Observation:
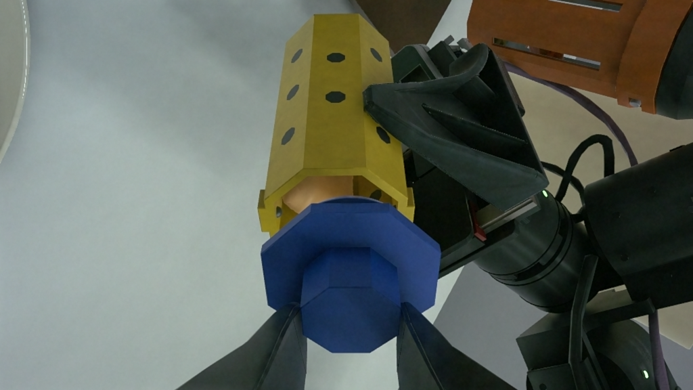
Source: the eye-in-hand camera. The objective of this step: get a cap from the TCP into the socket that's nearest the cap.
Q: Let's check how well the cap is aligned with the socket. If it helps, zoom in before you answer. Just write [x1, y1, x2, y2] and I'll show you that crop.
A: [190, 0, 570, 380]
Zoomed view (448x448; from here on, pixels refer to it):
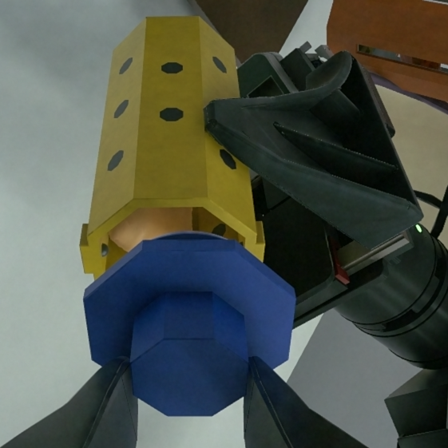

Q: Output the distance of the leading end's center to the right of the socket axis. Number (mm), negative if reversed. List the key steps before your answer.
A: Leading end at (189, 287), socket at (172, 259)
Gap along the axis ≈ 20.7 mm
Pushed straight in, it lands at (188, 227)
Its miss has a component of 16.4 px to the right
Scale that way ≈ 3.66 px/mm
Offset = 16.4 / 3.66 = 4.5 mm
Answer: 4.5

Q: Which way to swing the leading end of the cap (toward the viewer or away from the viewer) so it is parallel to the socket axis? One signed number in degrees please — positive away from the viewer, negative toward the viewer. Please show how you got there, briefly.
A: If it were straight, the cap would be seen about 50° from end-on
It's seen about 41° from end-on
Its back end leans 50 - 41 = 9° toward the viewer, so its leading end points away from the viewer
Answer: -9

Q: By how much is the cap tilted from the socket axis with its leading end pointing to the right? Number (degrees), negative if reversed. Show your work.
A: Leading end at (189, 287)
20 mm back along its center line: (189, 348)
If it were straight, that would be at (190, 357)
The difference has a component of 1.5 px to the left
At about 4.56 px/mm, that's 1.5 / 4.56 = 0.3 mm
Its back end leans asin(0.3 / 20) = 1° that way, so its leading end points to the right
Answer: 1

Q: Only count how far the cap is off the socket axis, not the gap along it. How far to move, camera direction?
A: 12.5 mm away from the camera.

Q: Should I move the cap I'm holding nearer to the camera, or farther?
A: I should move it farther.
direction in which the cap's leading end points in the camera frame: [0.01, -0.59, 0.81]
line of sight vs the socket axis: 48°
